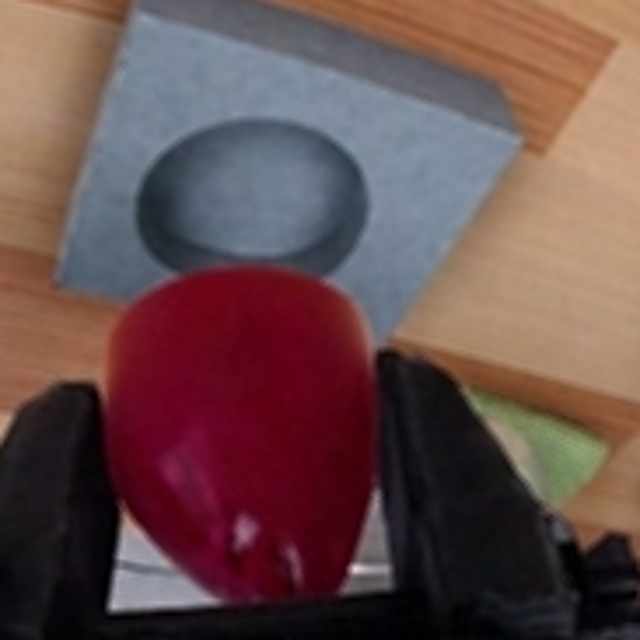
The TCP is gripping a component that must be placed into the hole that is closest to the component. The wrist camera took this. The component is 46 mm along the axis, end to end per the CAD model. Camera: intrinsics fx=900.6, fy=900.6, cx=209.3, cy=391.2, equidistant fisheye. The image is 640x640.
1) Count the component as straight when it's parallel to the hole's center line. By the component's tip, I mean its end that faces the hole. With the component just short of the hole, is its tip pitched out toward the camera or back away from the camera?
Out toward the camera
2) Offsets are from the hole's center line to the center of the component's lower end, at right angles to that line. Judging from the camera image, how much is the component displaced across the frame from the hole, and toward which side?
3.2 mm toward the left
